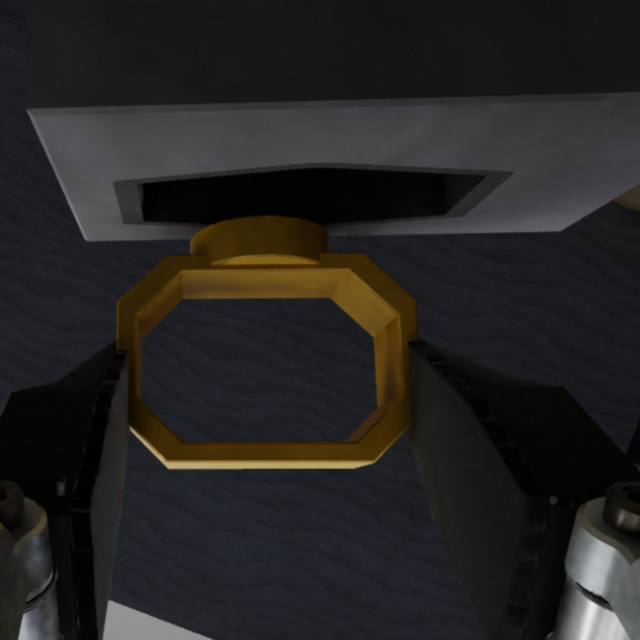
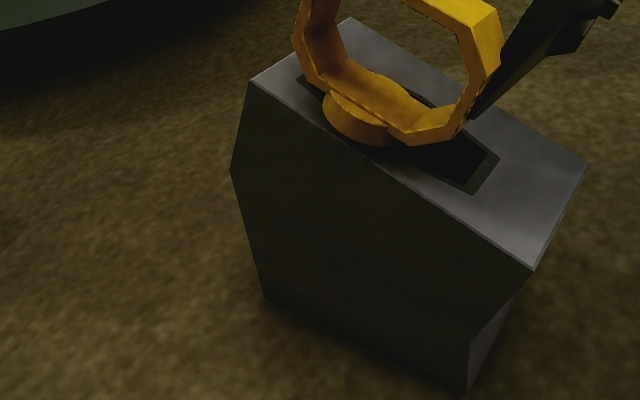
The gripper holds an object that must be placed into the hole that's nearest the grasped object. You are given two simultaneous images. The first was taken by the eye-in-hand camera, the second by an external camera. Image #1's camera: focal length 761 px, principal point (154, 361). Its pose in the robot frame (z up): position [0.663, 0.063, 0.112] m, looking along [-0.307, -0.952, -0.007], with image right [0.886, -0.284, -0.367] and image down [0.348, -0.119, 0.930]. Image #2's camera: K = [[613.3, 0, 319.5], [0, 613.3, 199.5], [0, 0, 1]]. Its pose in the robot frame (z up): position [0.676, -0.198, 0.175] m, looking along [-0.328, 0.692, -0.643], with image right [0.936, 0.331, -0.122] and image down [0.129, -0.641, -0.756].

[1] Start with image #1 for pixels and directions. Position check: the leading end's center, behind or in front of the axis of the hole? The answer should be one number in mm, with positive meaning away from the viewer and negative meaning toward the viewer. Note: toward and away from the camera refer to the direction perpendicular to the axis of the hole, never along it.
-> 11
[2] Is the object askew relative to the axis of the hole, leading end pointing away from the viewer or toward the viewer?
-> away
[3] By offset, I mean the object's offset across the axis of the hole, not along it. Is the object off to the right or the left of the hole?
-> It's off to the left.
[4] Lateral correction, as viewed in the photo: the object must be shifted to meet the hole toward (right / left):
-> Right
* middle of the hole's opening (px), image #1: (301, 200)
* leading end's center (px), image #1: (258, 240)
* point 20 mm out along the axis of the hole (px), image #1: (305, 323)
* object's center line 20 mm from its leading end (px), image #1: (261, 352)
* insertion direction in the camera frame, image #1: [-0.01, -0.99, 0.13]
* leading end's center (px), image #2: (365, 117)
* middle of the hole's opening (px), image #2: (398, 119)
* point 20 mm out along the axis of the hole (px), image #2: (425, 61)
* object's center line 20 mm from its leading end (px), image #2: (392, 54)
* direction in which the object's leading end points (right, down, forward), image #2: [-0.29, 0.69, 0.67]
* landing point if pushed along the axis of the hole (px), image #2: (361, 126)
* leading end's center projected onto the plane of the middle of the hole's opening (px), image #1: (258, 223)
